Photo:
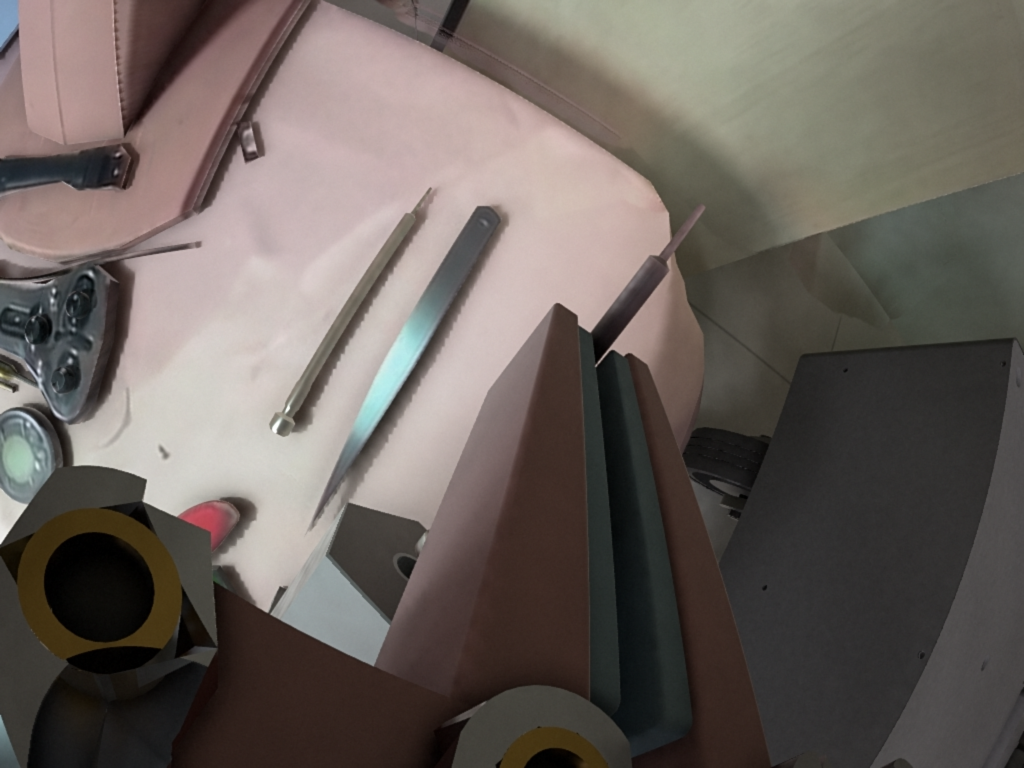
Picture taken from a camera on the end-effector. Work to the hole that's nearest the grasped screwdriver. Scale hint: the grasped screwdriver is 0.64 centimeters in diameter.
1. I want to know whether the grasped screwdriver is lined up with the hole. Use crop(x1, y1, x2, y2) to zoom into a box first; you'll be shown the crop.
crop(380, 520, 480, 620)
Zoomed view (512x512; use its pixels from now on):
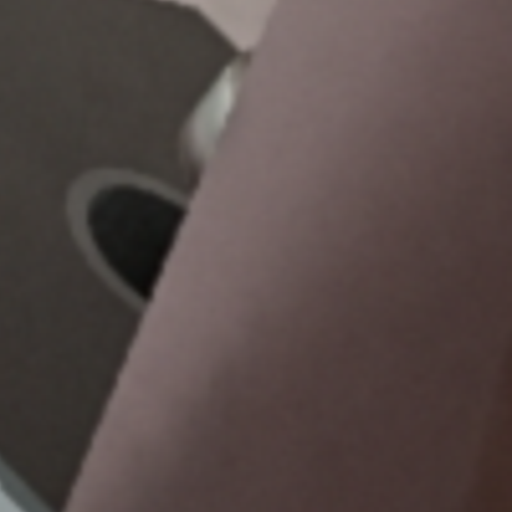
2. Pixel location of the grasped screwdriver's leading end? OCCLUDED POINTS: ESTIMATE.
(238, 182)
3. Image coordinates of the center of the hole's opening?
(168, 255)
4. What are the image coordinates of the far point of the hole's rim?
(199, 219)
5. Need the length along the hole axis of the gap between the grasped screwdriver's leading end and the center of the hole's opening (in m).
0.0047 m
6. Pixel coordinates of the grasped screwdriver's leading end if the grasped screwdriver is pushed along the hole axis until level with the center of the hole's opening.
(175, 258)
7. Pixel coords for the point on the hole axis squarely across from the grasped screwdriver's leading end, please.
(231, 179)
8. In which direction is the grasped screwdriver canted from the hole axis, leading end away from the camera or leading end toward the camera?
away
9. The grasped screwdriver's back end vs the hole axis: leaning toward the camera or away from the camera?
toward
